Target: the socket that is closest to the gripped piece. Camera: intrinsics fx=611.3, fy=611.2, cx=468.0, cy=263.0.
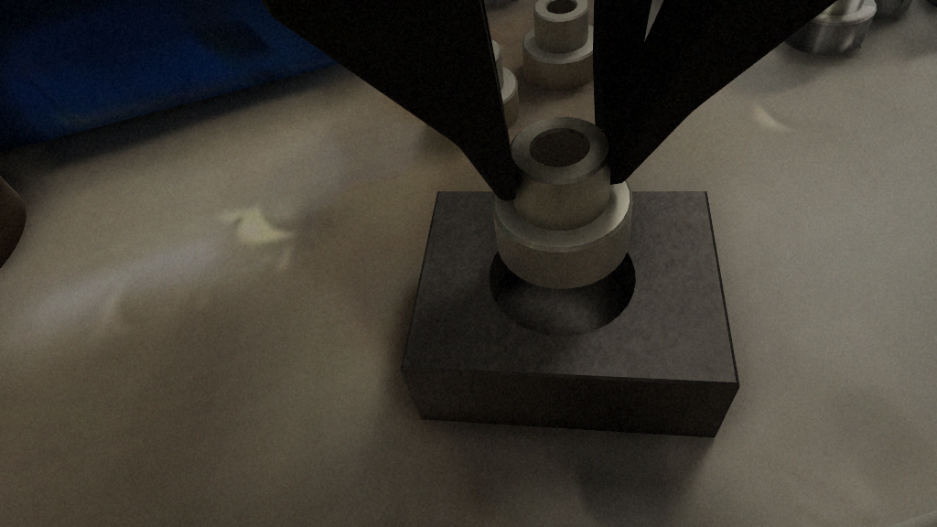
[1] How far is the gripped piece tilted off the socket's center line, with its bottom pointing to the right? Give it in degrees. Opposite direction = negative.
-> 1

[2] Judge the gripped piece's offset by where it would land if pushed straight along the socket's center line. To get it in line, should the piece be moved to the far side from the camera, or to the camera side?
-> To the camera side, 2.8 mm.

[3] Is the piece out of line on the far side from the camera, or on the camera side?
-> On the far side from the camera, 2.8 mm.

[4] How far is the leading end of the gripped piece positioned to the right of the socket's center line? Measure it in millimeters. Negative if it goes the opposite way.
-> 0.2

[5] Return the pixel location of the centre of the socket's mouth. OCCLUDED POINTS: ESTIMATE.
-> (561, 274)

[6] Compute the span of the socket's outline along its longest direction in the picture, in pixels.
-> 146 px

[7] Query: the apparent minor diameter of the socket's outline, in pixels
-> 115 px

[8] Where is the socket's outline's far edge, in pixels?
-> (561, 220)

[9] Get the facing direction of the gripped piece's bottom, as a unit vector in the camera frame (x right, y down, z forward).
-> [0.14, 0.63, 0.76]

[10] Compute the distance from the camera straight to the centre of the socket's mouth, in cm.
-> 14.6 cm

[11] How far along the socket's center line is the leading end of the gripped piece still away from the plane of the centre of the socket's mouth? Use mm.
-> 10.3 mm

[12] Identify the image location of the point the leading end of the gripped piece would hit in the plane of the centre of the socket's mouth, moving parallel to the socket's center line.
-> (562, 265)
